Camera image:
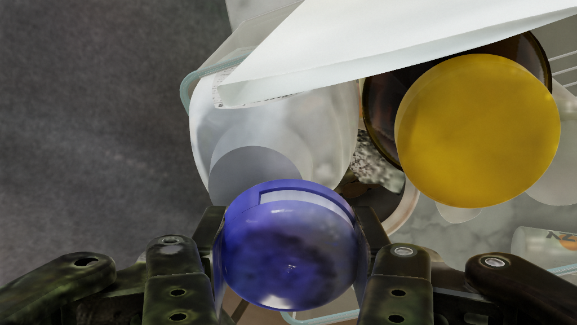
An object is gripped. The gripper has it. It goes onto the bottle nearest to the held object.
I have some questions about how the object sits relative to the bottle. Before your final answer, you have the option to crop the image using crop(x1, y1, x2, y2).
crop(110, 25, 410, 325)
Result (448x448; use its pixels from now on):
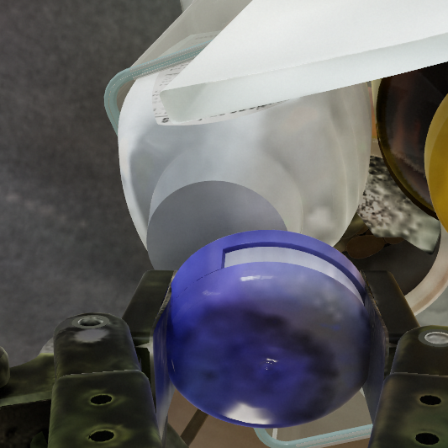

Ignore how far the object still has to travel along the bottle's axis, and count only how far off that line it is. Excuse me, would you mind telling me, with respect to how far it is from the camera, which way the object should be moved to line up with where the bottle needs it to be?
Nearer the camera

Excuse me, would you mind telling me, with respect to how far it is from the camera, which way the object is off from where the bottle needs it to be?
Too far from the camera

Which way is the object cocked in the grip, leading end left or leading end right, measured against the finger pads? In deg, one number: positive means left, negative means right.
-1

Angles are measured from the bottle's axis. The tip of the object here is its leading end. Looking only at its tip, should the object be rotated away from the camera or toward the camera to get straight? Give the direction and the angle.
Away from the camera, 9°

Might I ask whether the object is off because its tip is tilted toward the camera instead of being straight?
Yes

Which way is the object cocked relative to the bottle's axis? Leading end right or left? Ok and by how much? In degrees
Left, 6 deg

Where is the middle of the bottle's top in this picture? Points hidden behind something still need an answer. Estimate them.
(217, 247)

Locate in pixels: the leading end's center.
(268, 308)

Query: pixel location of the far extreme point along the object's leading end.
(249, 376)

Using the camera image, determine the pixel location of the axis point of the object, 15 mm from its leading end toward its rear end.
(267, 365)

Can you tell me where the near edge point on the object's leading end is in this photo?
(290, 230)

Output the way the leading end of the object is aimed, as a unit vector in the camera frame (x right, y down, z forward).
[0.01, -0.58, 0.81]

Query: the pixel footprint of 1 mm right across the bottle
4.8

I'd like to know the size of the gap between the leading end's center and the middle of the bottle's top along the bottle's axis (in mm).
11.9 mm

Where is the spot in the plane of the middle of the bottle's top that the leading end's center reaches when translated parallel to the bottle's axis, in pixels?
(273, 278)

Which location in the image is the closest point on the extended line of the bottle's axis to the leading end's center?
(209, 276)

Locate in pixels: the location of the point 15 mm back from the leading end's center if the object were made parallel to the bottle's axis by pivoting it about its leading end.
(261, 354)
